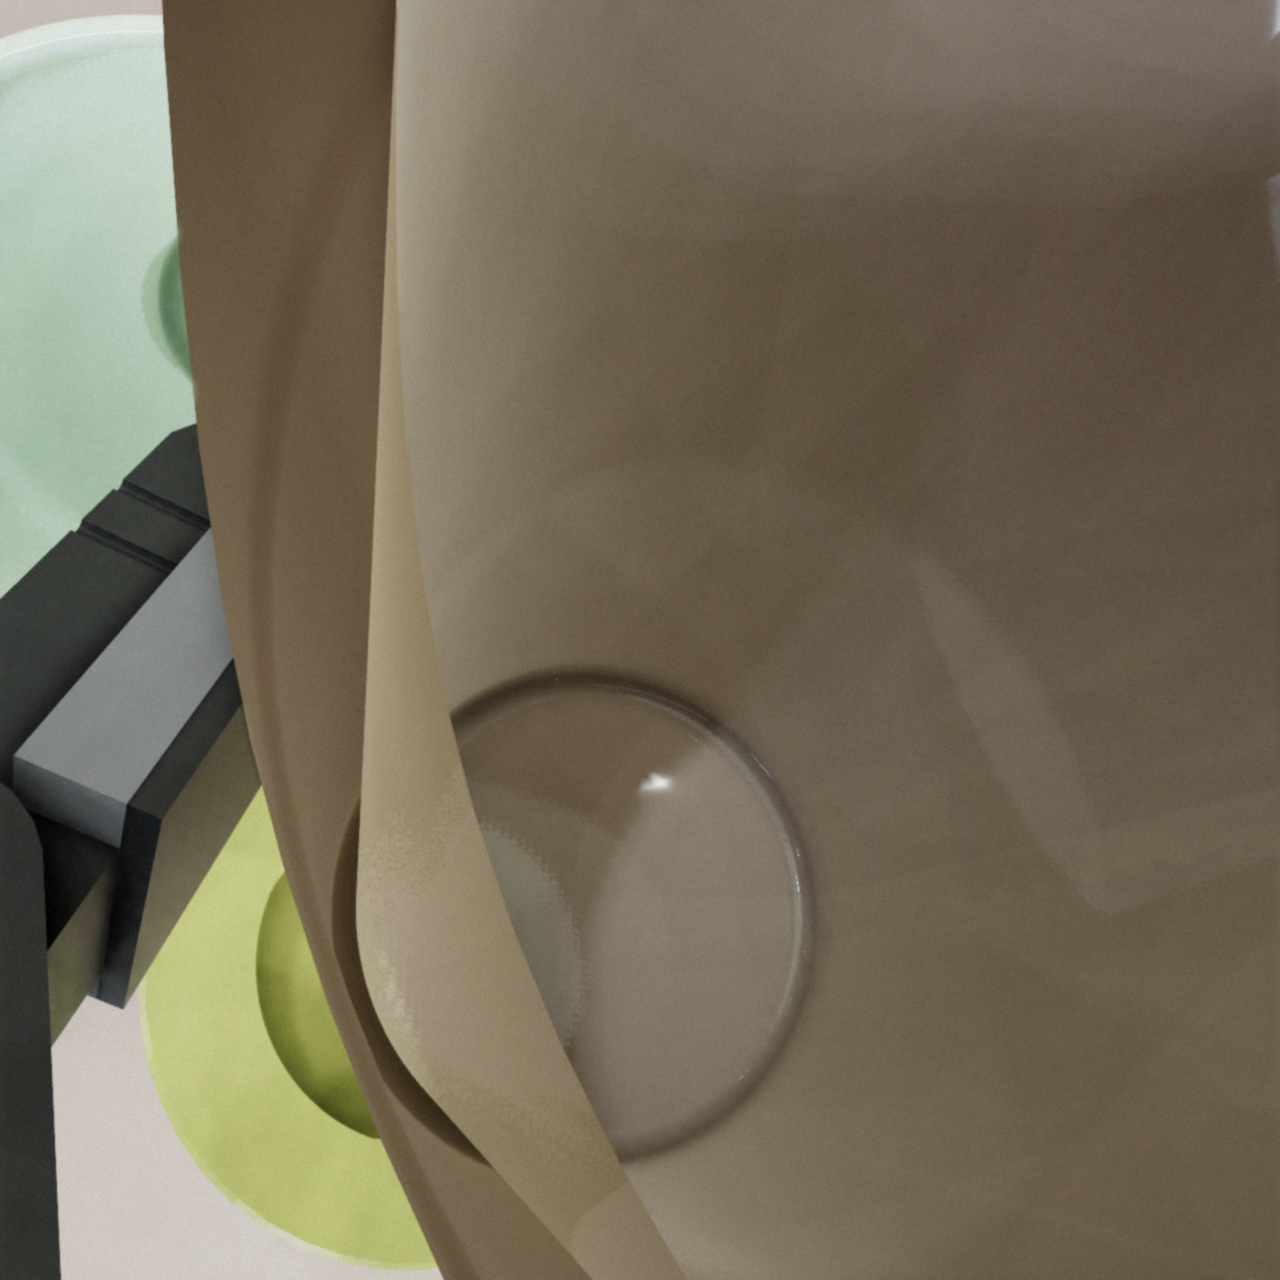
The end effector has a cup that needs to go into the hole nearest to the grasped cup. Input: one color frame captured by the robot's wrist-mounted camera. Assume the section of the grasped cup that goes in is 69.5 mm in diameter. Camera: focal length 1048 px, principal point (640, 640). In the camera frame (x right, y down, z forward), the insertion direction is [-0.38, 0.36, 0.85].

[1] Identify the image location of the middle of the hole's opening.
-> (447, 948)
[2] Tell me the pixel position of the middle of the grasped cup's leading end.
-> (593, 902)
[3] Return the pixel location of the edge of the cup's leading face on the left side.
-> (333, 887)
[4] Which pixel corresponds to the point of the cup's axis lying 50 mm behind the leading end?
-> (756, 832)
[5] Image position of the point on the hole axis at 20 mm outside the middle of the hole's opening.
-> (470, 936)
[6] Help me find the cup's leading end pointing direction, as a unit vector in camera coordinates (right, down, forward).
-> [-0.32, 0.34, 0.88]
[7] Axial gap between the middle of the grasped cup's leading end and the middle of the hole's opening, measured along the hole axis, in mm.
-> Unclear from nearly end-on: probably 80 to 104 mm. A side view would settle it.
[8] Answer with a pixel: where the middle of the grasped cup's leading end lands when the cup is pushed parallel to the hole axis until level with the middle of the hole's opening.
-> (435, 971)
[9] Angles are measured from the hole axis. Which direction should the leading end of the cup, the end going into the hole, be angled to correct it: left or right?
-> left
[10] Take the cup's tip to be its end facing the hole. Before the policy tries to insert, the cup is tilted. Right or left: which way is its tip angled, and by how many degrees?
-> Right, 4 degrees
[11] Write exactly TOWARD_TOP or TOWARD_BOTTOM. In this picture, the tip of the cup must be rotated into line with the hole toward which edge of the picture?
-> TOWARD_BOTTOM
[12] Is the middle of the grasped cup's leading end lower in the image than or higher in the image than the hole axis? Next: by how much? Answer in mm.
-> lower, 4.6 mm
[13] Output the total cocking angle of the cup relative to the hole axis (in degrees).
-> 4°
